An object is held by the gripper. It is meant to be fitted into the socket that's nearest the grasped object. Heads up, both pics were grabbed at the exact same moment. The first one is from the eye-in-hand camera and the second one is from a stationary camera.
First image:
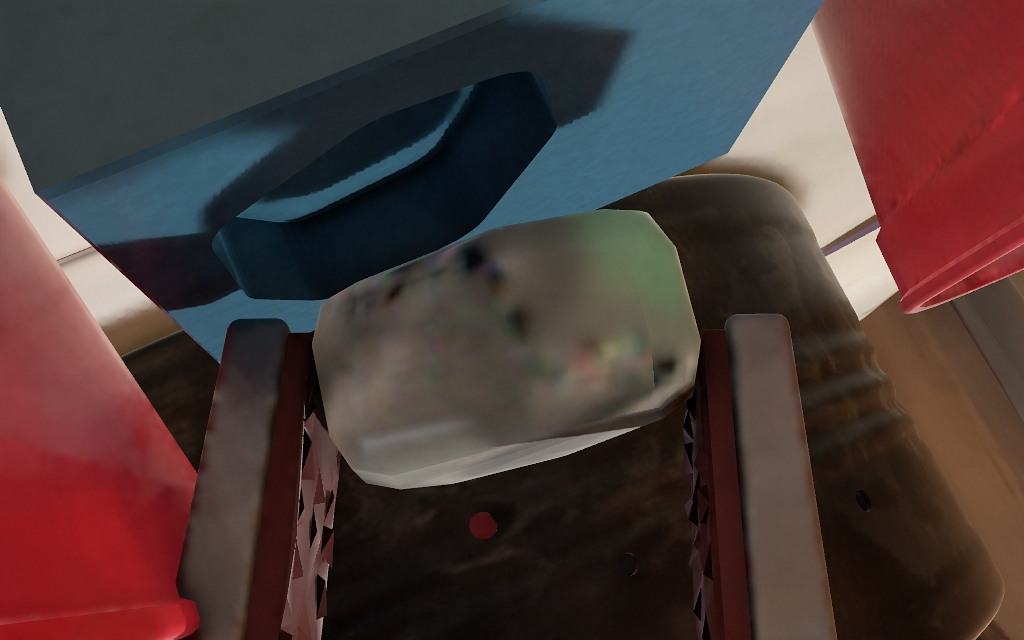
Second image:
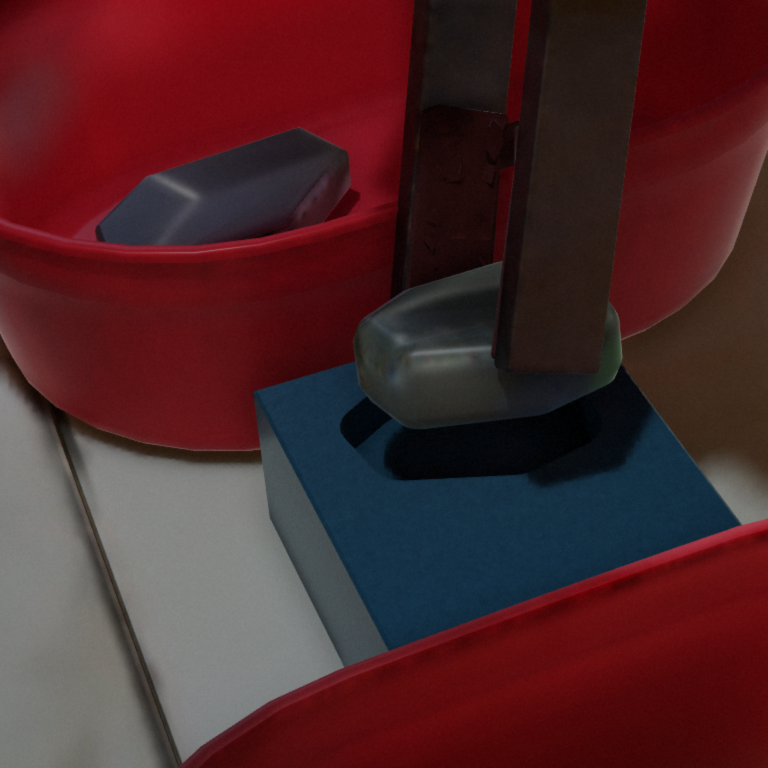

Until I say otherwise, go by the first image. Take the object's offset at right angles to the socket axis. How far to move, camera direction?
2 mm away from the camera.

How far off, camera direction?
2 mm too close to the camera.

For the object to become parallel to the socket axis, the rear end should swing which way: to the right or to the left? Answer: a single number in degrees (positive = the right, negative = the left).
12

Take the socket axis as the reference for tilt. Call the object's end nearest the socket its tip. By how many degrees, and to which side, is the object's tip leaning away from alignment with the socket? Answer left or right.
12 degrees, right
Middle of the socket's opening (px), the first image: [395, 207]
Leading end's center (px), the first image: [487, 280]
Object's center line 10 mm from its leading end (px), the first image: [511, 380]
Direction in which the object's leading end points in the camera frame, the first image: [-0.23, -0.96, 0.19]
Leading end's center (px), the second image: [492, 387]
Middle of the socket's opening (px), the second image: [470, 419]
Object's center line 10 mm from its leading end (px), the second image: [485, 339]
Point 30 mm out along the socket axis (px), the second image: [465, 293]
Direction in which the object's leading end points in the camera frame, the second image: [0.14, 0.85, 0.51]
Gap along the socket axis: 11 mm
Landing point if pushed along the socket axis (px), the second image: [493, 432]
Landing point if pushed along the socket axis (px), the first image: [441, 179]

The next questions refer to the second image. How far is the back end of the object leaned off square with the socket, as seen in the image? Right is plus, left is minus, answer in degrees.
-5°

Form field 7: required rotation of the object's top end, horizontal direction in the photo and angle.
Right, 5°
